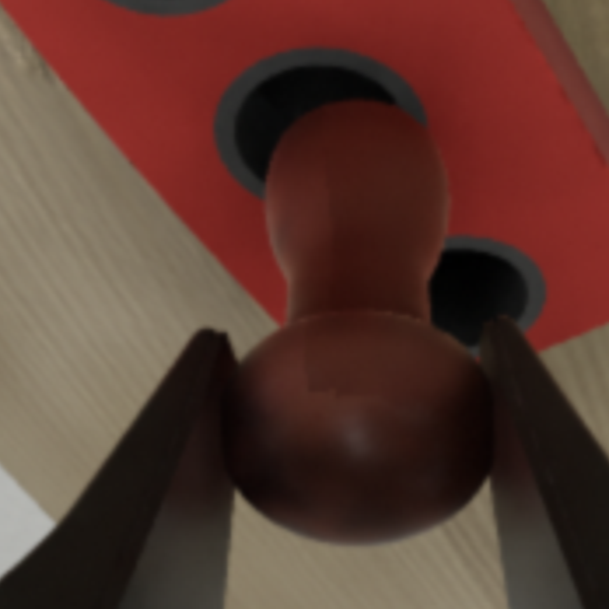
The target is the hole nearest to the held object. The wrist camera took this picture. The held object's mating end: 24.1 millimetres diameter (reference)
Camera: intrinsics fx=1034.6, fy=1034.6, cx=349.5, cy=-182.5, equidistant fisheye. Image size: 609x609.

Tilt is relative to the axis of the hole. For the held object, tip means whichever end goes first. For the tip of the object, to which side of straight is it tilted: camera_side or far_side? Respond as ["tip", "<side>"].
["tip", "far_side"]

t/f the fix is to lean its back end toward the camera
false

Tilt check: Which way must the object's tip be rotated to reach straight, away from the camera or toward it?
The tip must be rotated 6° toward the camera.

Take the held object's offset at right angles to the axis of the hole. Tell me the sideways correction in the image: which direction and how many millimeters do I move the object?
Left, 5.2 mm

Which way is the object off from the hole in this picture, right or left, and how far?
Right, 5.2 mm
